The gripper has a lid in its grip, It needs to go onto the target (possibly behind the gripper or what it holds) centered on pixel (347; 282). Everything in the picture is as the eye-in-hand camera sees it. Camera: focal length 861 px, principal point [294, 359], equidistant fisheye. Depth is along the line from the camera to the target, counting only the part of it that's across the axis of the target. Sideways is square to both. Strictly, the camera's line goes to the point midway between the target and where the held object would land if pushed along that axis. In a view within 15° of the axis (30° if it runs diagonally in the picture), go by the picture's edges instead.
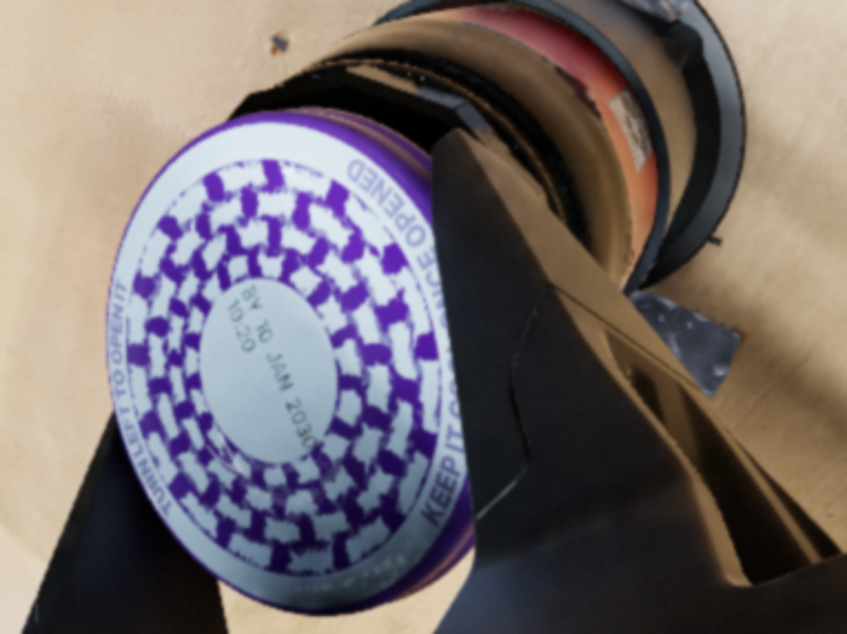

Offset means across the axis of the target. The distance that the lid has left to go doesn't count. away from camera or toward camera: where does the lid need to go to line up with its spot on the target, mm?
toward camera, 4.7 mm
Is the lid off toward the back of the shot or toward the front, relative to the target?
Toward the back
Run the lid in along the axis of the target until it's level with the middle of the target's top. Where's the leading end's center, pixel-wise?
[345, 323]
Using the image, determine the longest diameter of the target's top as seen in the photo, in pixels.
414
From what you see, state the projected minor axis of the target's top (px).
346
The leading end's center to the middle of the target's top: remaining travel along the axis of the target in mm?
14.5 mm
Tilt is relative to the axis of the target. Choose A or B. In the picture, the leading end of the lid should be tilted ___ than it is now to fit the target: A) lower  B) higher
B
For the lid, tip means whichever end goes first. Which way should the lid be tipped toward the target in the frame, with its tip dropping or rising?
rising
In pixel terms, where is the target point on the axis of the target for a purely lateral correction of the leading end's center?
[297, 320]
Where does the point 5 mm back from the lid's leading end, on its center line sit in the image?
[272, 370]
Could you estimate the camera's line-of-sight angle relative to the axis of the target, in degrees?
34
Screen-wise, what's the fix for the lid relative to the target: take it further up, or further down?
Take it further up on the screen.
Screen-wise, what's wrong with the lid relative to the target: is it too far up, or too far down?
It's too far down on the screen.
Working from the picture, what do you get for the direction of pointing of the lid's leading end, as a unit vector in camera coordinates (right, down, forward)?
[0.65, -0.13, 0.75]
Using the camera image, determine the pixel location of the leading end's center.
[297, 364]
